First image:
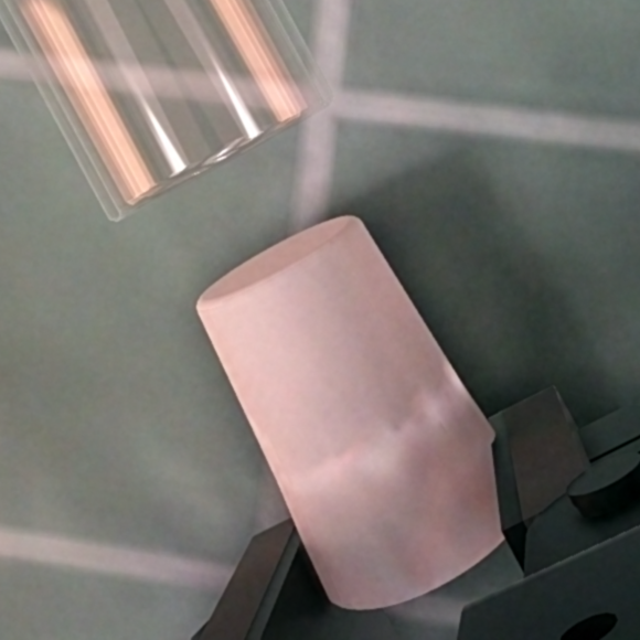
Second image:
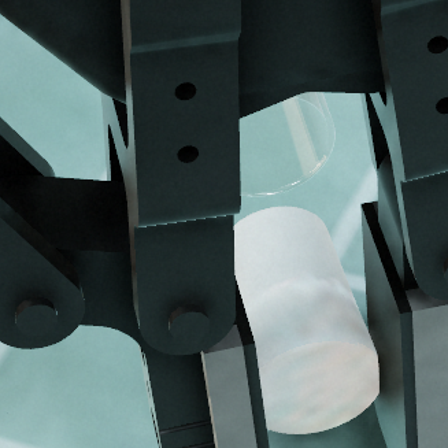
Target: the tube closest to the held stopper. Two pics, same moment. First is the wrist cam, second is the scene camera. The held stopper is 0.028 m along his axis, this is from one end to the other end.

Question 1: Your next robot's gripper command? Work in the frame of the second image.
Swing the held stopper's back end 4° nearer to the camera, pivoting on its leading end. Move the held stopper 3.6 mm to the right and 9.8 mm nearer to the camera. Then push it straight in.
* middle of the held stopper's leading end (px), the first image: (275, 257)
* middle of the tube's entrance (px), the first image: (224, 160)
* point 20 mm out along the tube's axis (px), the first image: (348, 388)
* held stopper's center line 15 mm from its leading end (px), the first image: (358, 410)
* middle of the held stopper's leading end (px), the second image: (273, 242)
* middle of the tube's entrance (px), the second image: (268, 146)
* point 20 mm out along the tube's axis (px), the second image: (299, 239)
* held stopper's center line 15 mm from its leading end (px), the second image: (295, 319)
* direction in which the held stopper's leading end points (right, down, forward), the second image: [-0.24, -0.73, 0.64]
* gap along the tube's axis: 9.1 mm
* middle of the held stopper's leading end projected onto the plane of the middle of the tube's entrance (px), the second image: (260, 200)
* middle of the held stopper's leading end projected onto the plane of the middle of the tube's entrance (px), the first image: (223, 163)
